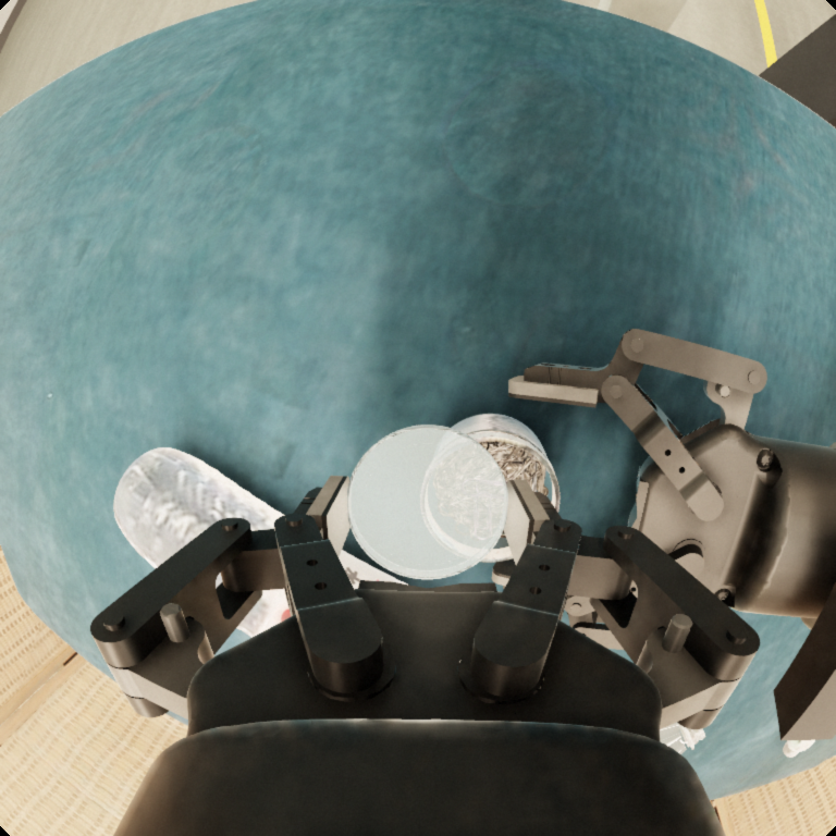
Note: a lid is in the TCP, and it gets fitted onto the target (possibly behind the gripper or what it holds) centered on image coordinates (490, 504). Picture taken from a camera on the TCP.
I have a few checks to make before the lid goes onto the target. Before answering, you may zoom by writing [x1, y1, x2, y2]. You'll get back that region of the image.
[220, 250, 650, 680]
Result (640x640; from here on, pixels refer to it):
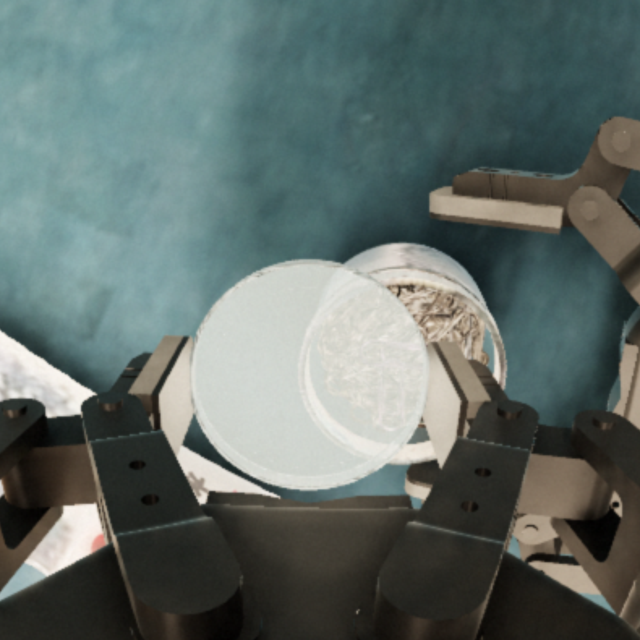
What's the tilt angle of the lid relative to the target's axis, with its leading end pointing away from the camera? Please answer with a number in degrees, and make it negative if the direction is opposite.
8
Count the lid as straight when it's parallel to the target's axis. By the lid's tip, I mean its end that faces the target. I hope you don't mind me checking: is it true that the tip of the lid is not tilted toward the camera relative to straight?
Yes
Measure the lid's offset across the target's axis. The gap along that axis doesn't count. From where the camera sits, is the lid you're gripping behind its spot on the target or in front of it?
In front
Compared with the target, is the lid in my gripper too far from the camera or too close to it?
It's too close to the camera.
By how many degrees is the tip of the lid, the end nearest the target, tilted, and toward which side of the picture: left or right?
7° to the left
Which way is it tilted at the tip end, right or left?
left
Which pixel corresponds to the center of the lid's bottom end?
[309, 374]
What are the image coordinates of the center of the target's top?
[402, 378]
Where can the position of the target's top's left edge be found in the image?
[297, 365]
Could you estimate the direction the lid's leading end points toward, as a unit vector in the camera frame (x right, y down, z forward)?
[0.02, -0.12, 0.99]
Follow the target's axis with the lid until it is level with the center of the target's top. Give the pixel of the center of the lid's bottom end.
[312, 364]
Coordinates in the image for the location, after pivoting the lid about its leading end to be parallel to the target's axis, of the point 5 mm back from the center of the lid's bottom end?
[306, 383]
